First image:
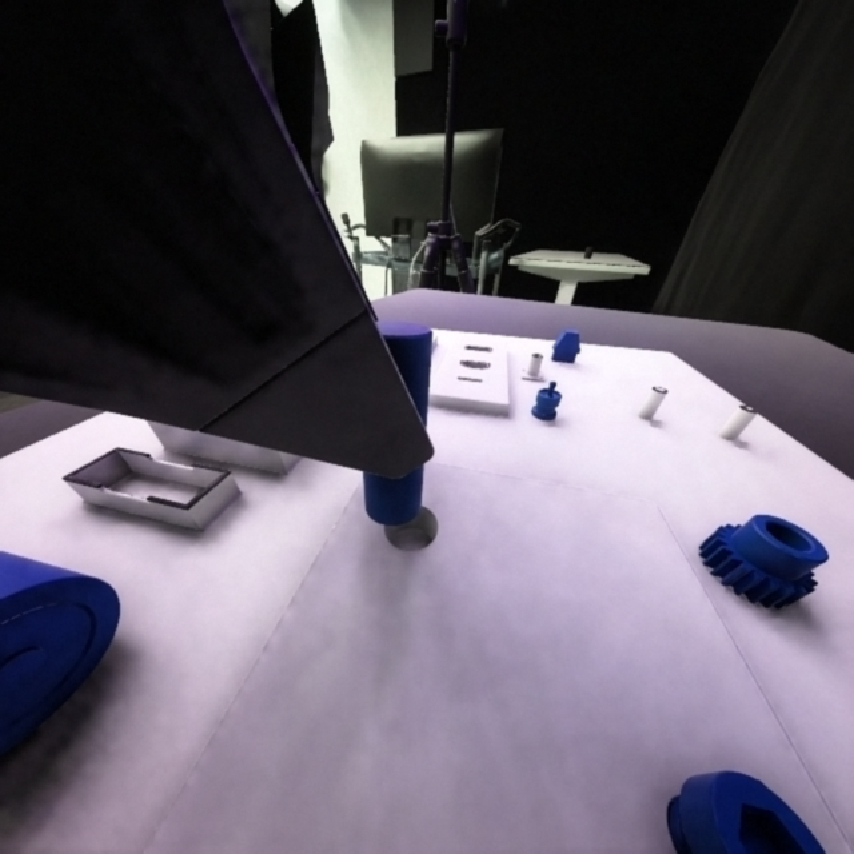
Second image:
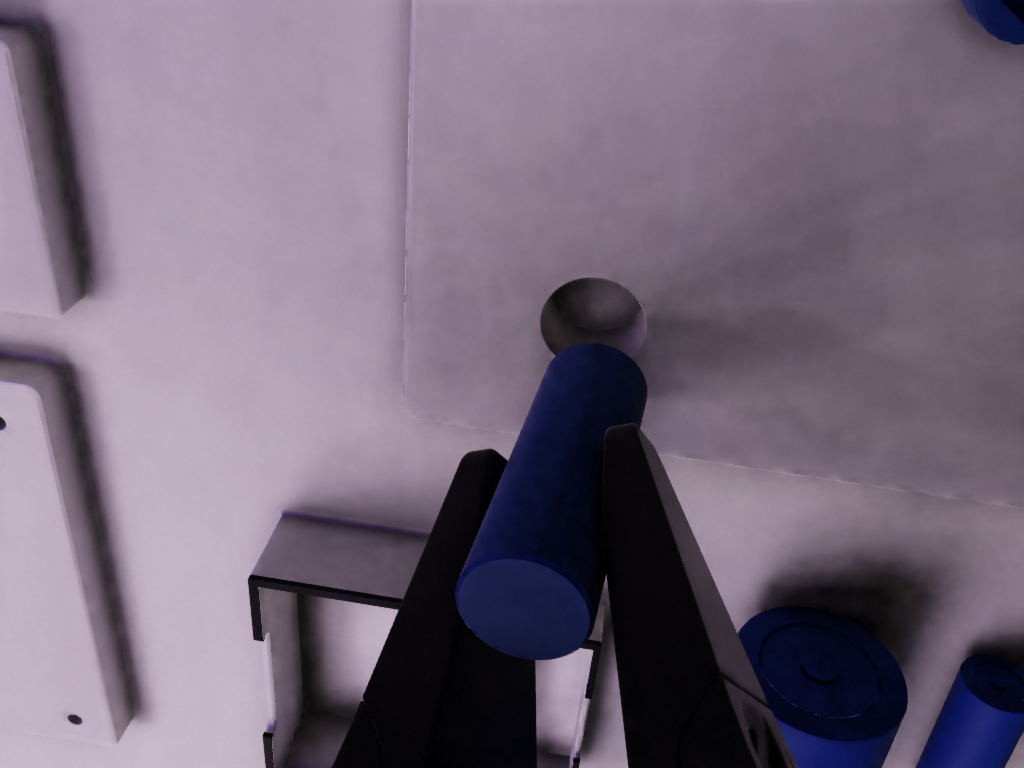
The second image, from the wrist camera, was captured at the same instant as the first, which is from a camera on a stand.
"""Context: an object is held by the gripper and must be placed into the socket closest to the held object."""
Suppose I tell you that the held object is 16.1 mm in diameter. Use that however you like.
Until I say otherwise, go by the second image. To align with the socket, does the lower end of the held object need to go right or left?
left
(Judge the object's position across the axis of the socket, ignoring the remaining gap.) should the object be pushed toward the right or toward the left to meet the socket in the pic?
toward the left
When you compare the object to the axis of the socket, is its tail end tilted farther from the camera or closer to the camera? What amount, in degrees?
0°
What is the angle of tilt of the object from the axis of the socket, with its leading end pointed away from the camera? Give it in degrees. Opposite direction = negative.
0
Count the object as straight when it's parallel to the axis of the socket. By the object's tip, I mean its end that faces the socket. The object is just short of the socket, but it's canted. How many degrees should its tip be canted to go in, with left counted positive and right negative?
+6°
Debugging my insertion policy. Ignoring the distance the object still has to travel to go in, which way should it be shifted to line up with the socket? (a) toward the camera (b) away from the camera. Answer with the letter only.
a
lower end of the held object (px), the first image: (393, 504)
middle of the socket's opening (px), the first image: (411, 525)
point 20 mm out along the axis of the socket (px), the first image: (411, 480)
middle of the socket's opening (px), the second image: (592, 325)
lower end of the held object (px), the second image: (595, 387)
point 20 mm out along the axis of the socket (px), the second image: (583, 392)
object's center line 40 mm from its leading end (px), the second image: (540, 557)
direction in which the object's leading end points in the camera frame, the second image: [0.24, -0.51, 0.83]
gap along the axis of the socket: 10.6 mm
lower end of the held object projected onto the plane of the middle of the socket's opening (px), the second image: (599, 353)
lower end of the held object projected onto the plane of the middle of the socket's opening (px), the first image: (394, 527)
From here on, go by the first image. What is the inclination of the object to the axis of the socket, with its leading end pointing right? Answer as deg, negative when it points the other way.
-2
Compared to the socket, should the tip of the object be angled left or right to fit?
Right.
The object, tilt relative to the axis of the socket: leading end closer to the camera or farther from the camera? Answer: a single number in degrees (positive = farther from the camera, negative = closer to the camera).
-5
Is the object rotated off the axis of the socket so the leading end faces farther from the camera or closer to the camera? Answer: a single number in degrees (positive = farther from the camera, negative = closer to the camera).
-5
